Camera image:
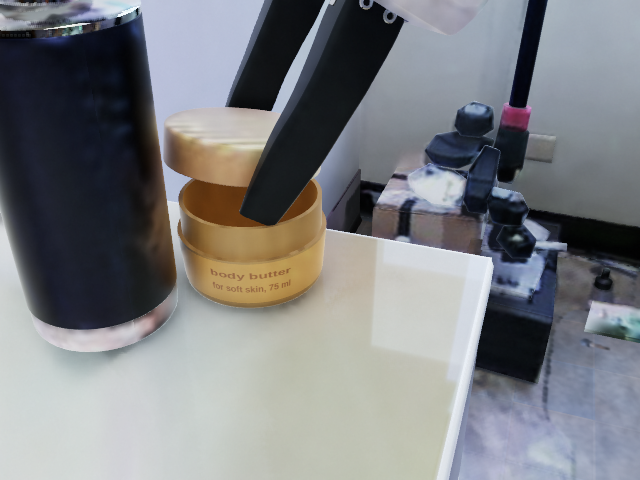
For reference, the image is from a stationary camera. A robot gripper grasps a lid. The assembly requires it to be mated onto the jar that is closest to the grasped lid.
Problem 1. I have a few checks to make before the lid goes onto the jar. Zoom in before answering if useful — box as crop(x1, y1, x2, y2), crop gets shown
crop(120, 30, 370, 280)
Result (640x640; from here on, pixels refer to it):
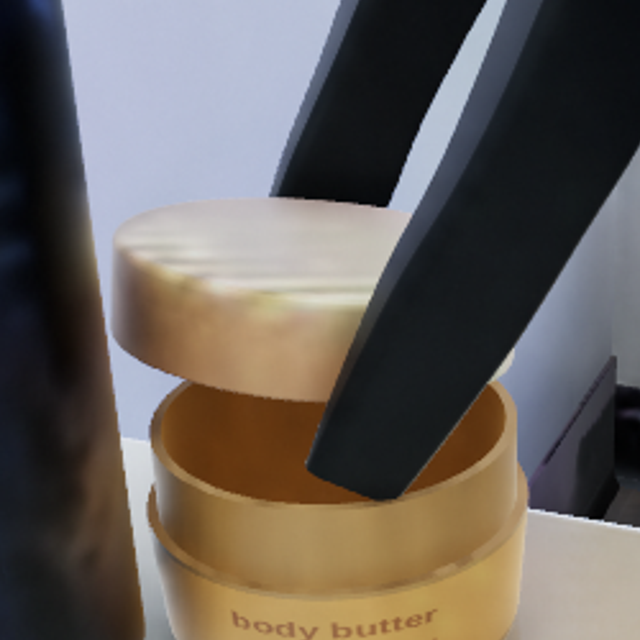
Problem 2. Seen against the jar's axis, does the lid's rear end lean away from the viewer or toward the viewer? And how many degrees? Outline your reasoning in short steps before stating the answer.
Lower end at (314, 337)
10 mm back along its center line: (318, 284)
If it were straight, that would be at (311, 286)
The difference has a component of 3.0 px away from the viewer
At about 2.23 px/mm, that's 3.0 / 2.23 = 1.3 mm
Its rear end leans asin(1.3 / 10) = 7° that way, so its lower end points toward the viewer
Answer: away, 7 degrees
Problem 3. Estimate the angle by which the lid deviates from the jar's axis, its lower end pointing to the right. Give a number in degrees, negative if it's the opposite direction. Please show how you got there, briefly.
Lower end at (314, 337)
10 mm back along its center line: (318, 284)
If it were straight, that would be at (311, 286)
The difference has a component of 6.8 px to the right
At about 5.64 px/mm, that's 6.8 / 5.64 = 1.2 mm
Its rear end leans asin(1.2 / 10) = 7° that way, so its lower end points to the left
Answer: -7
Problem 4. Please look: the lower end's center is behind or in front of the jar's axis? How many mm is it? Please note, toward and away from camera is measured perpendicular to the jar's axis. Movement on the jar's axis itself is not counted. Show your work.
Lower end at (314, 337), jar at (334, 417)
Gap along the axis ≈ 10.5 mm
Pushed straight on, it lands at (318, 389)
Its miss has a component of 28.5 px away from the viewer
Scale that way ≈ 2.51 px/mm
Offset = 28.5 / 2.51 = 11.4 mm
Answer: behind, 11.4 mm
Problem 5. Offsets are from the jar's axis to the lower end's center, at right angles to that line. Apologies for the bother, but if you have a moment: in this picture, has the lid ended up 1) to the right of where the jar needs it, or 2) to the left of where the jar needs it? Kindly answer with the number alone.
2
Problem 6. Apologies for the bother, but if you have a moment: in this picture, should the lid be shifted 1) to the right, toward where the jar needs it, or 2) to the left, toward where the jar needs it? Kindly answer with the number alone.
1
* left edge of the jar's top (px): (147, 427)
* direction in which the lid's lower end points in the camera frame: [-0.11, 0.92, 0.39]
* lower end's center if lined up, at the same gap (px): (331, 364)
